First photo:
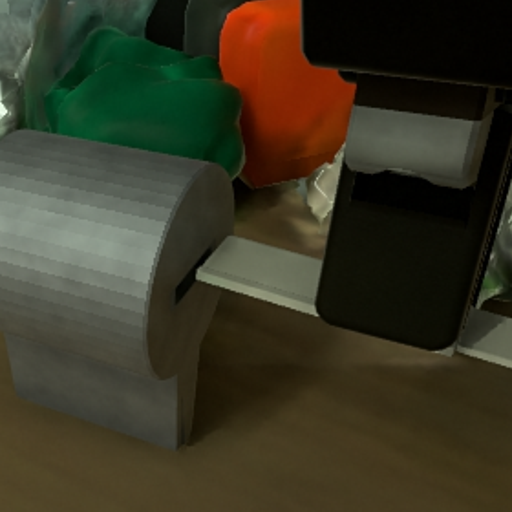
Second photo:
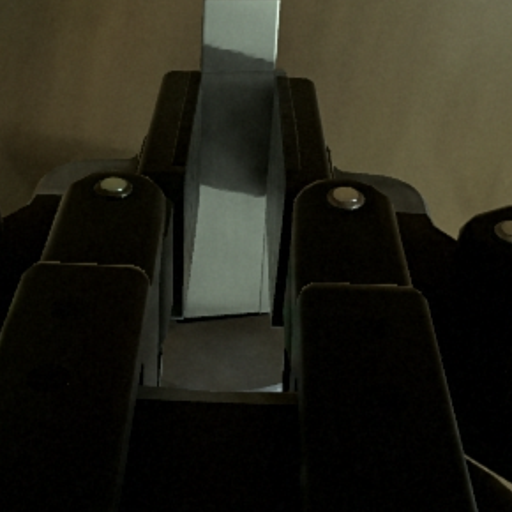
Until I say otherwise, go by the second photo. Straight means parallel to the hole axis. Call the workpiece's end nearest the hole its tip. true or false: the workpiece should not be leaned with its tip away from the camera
false
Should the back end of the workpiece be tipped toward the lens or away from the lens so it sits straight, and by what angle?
Toward the lens, 3°
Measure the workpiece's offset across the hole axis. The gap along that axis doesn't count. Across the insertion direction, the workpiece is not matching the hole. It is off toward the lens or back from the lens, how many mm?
Toward the lens, 5 mm.
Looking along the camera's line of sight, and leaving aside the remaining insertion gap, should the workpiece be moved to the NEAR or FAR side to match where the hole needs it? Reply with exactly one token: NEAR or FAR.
FAR
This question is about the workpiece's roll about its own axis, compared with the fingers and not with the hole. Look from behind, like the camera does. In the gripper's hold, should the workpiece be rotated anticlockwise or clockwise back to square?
It should be rotated clockwise by 13 degrees.
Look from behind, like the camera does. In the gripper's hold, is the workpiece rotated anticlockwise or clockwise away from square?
It's rotated anticlockwise by 13 degrees.
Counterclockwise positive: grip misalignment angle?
+13°
